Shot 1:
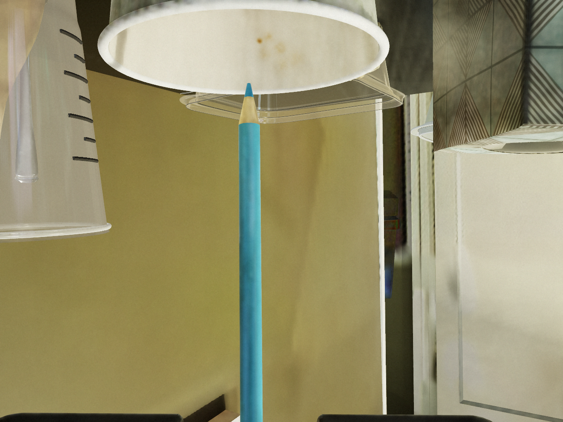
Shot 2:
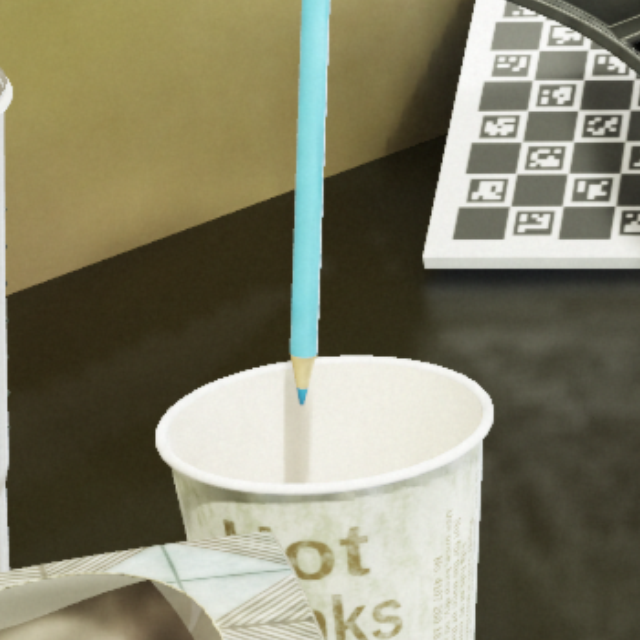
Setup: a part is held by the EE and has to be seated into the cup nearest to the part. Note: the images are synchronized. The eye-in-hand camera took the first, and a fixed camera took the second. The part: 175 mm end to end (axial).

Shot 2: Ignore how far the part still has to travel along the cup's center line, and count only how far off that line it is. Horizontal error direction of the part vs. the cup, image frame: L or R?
L

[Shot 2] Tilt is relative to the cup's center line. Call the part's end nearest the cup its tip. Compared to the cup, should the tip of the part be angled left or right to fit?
Right.

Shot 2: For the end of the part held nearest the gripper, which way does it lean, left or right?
right

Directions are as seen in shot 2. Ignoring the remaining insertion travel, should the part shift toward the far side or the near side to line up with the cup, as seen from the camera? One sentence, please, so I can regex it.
It should shift toward the far side.

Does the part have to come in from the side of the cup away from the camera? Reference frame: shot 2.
No

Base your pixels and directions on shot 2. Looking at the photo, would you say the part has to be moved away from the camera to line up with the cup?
Yes
